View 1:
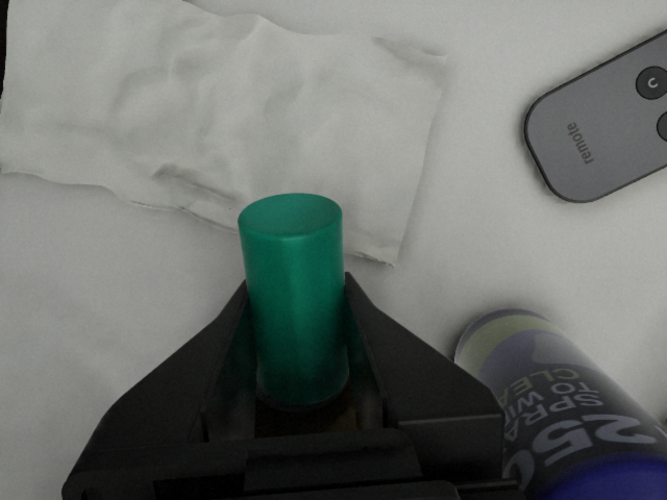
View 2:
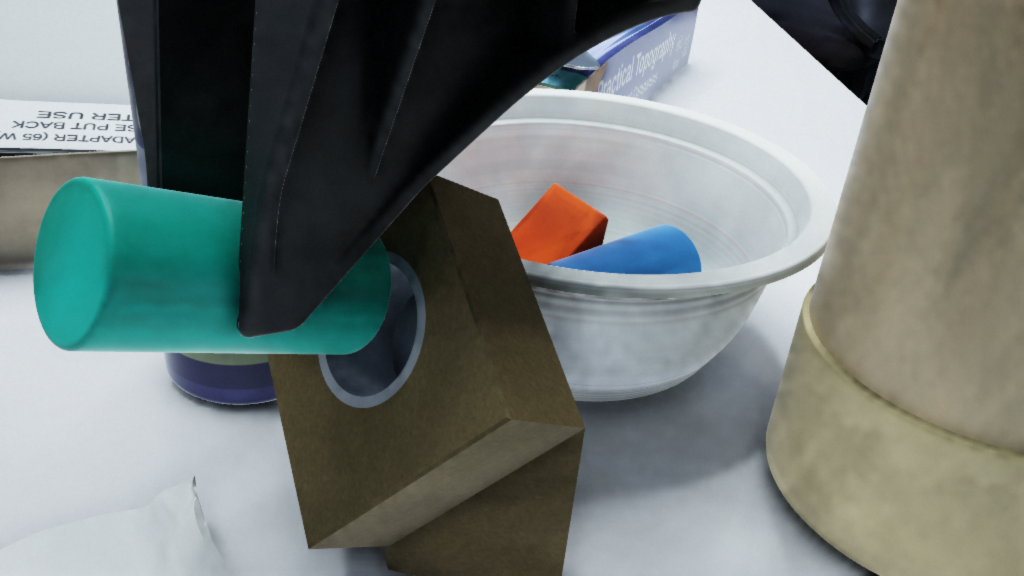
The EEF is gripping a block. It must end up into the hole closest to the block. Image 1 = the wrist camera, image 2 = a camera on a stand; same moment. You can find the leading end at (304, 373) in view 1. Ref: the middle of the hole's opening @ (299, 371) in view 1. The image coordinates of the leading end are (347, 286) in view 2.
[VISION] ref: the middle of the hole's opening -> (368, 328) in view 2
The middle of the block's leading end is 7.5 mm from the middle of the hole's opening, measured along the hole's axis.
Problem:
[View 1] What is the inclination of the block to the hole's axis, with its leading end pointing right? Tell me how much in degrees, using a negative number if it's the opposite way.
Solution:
+0.8
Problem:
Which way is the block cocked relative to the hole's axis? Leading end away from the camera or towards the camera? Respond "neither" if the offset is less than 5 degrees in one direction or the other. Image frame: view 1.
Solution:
towards
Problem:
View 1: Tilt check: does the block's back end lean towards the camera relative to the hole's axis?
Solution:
no
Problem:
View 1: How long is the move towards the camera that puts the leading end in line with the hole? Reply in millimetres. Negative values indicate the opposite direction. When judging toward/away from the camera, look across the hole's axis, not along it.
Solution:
-7.9
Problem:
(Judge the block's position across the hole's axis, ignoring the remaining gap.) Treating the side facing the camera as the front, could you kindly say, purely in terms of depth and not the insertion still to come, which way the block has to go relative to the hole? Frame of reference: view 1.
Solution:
Toward the back
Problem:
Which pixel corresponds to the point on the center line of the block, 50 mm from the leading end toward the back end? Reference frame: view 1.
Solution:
(292, 243)
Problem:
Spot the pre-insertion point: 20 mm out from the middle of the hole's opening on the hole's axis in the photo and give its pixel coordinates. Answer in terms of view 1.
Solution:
(295, 330)
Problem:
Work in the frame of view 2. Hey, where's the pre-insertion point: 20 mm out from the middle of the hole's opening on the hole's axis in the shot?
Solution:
(296, 313)
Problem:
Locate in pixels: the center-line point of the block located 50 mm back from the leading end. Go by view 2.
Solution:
(125, 268)
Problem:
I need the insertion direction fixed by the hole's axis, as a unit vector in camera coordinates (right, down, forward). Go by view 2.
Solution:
[0.63, 0.18, 0.75]
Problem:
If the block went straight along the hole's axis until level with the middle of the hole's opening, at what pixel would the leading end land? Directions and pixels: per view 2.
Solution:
(373, 292)
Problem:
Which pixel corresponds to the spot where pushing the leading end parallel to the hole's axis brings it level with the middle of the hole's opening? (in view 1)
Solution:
(305, 388)
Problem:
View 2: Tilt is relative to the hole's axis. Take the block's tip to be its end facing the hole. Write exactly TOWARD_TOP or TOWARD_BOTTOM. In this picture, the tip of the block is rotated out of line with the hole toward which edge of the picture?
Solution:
TOWARD_TOP
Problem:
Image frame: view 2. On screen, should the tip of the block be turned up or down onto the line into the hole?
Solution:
down
